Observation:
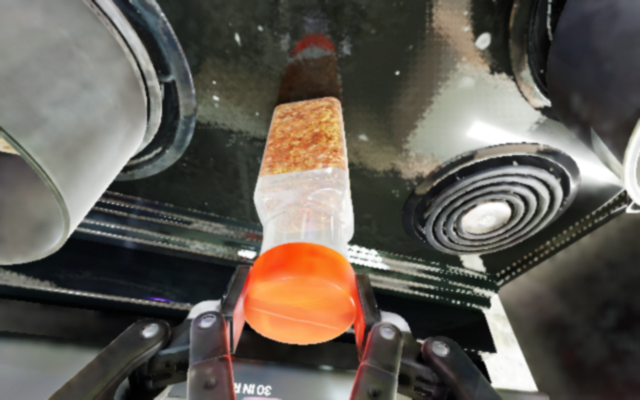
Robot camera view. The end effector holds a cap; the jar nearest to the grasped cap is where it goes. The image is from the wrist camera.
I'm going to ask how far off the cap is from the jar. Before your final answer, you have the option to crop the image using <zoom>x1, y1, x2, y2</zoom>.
<zoom>200, 170, 390, 360</zoom>
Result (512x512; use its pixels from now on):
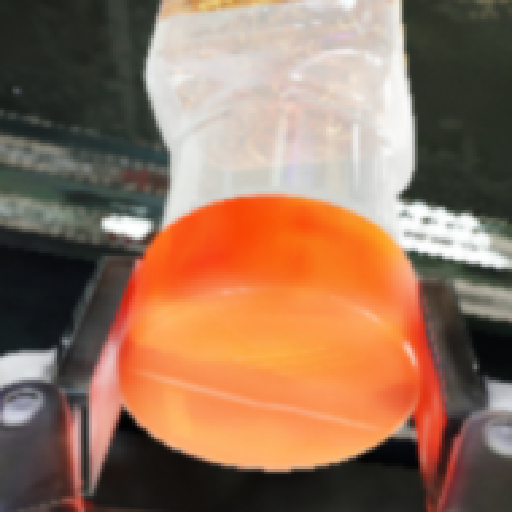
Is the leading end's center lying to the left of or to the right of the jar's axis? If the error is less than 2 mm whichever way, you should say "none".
none
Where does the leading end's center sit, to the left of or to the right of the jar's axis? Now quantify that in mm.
0.2 mm left
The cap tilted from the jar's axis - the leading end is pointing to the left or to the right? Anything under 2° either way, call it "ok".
ok
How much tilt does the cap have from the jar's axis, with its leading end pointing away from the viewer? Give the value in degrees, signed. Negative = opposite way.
9.9
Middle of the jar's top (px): (280, 258)
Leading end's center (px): (277, 293)
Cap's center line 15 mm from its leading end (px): (272, 358)
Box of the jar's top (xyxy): [158, 185, 401, 317]
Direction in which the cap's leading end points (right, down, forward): [0.01, -0.58, 0.82]
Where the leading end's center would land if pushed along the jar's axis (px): (278, 259)
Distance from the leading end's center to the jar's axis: 0.3 mm
